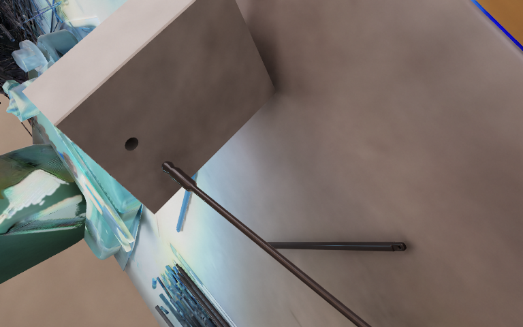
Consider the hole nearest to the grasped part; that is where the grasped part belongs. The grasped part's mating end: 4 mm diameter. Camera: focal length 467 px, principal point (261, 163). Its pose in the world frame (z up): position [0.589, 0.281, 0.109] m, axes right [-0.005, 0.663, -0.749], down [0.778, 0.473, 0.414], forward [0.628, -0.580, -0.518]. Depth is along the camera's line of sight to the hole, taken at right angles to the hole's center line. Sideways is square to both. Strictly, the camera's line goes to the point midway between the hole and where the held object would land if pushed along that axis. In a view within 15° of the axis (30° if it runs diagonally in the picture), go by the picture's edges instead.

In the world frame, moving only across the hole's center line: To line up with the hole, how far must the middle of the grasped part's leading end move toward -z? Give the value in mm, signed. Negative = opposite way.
-3.7
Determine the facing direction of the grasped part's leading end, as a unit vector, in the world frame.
[-0.02, -1.00, 0.04]
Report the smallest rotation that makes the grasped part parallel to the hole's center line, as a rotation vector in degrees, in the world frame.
[2, 0, 1]
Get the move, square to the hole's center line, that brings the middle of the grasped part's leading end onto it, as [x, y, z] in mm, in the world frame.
[-2.6, 0.0, 3.7]
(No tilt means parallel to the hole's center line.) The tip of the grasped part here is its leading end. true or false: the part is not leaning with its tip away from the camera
true
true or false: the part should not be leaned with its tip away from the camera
false
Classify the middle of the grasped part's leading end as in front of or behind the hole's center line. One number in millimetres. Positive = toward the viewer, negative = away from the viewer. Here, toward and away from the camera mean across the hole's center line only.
-4.1
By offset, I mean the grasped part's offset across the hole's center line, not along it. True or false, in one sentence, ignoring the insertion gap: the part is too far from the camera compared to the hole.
True, it is too far from the camera.
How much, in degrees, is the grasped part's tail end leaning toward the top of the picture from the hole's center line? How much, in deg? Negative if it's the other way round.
2
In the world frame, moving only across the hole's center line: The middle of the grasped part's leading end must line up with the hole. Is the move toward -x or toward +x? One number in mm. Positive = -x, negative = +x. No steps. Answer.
2.6
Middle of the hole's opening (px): (131, 144)
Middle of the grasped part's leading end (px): (164, 164)
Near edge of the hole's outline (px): (127, 140)
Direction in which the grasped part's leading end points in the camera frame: [-0.69, -0.47, 0.55]
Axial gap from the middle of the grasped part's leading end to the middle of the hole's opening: 12.5 mm
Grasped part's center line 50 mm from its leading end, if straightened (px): (277, 263)
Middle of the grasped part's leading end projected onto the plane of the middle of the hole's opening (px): (143, 146)
